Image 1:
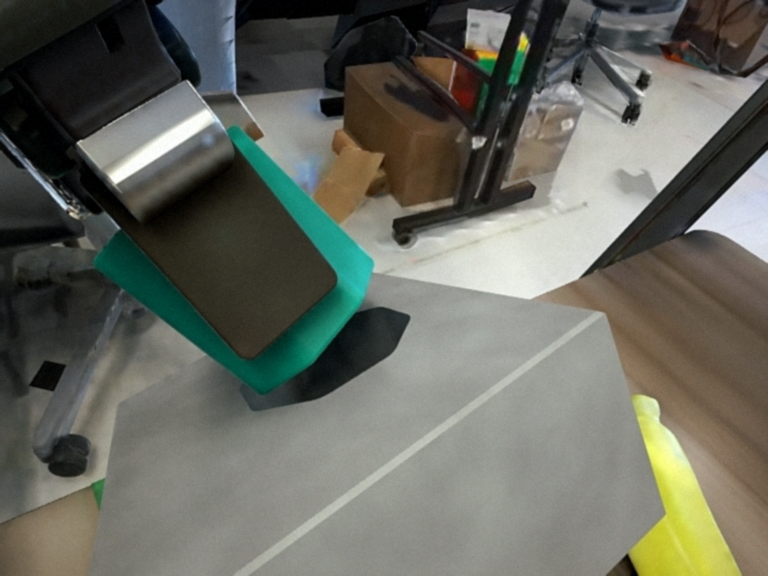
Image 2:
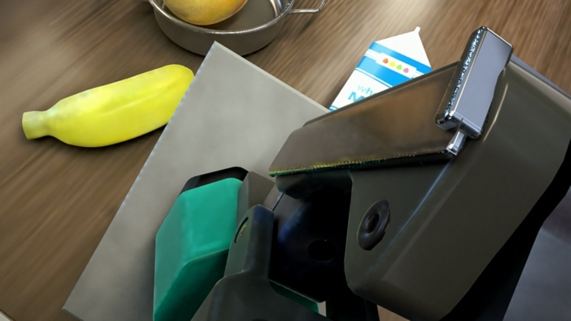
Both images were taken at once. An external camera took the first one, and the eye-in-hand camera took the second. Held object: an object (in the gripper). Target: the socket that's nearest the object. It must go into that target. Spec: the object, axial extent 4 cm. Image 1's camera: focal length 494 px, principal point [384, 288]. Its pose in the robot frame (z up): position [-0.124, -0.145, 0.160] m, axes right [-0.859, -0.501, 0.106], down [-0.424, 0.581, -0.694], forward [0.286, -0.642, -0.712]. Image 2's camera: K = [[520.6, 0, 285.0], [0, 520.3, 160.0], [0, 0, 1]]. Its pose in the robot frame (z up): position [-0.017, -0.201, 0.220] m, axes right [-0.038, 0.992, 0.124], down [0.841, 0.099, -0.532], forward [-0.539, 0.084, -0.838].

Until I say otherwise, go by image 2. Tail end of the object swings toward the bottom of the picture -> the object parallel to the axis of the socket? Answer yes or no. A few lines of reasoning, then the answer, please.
Leading end at [222, 238]
10 mm back along its center line: [226, 255]
If it were straight, that would be at [216, 247]
The difference has a component of 8.4 px toward the bottom of the picture
At about 3.45 px/mm, that's 8.4 / 3.45 = 2.4 mm
Its tail end leans asin(2.4 / 10) = 14° that way, so its leading end points toward the top of the picture
Answer: no
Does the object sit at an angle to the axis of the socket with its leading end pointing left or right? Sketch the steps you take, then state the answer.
Leading end at [222, 238]
10 mm back along its center line: [226, 255]
If it were straight, that would be at [216, 247]
The difference has a component of 9.7 px right
At about 3.5 px/mm, that's 9.7 / 3.5 = 2.8 mm
Its tail end leans asin(2.8 / 10) = 16° that way, so its leading end points left
Answer: left
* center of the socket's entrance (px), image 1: [324, 352]
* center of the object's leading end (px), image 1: [312, 323]
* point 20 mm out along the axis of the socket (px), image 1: [285, 274]
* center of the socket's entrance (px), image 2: [228, 233]
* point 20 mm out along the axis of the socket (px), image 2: [216, 250]
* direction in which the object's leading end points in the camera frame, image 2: [-0.22, -0.34, 0.92]
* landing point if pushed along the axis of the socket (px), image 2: [227, 233]
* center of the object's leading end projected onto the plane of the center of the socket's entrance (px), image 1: [326, 351]
